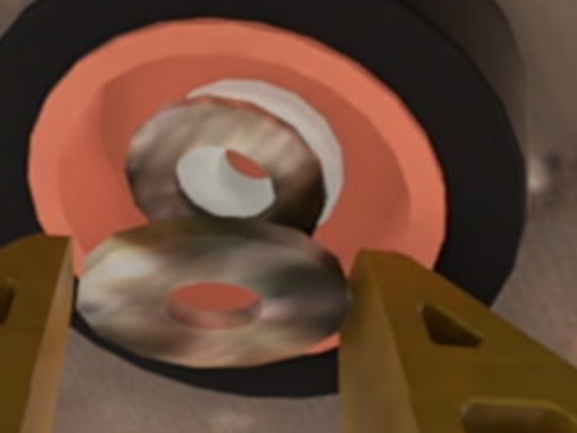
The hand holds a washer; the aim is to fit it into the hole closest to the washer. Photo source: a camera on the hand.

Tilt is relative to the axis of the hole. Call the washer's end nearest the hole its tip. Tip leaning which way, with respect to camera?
Toward the camera.
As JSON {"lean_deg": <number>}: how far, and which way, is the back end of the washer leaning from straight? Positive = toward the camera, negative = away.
{"lean_deg": -12}
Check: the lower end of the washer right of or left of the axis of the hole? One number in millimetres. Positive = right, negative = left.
2.1
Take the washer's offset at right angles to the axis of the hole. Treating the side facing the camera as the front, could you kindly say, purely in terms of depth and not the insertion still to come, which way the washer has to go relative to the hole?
Toward the front
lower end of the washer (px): (214, 287)
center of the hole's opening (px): (226, 205)
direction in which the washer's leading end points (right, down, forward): [0.00, -0.71, 0.70]
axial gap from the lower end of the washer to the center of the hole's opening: 11.9 mm
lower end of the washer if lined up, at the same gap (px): (198, 275)
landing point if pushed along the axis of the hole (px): (240, 216)
